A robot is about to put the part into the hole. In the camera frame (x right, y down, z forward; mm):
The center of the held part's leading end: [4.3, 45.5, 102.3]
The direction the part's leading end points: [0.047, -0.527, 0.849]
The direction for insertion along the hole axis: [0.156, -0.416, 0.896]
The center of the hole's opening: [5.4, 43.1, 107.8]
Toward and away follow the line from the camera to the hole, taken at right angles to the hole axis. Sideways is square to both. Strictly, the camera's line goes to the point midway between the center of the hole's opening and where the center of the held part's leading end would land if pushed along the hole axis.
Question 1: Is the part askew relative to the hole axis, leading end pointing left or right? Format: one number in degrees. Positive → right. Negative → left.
-7
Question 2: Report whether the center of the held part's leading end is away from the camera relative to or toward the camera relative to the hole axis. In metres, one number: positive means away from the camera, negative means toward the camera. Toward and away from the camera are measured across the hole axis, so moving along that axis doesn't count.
-0.0001
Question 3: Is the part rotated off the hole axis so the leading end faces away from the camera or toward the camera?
Toward
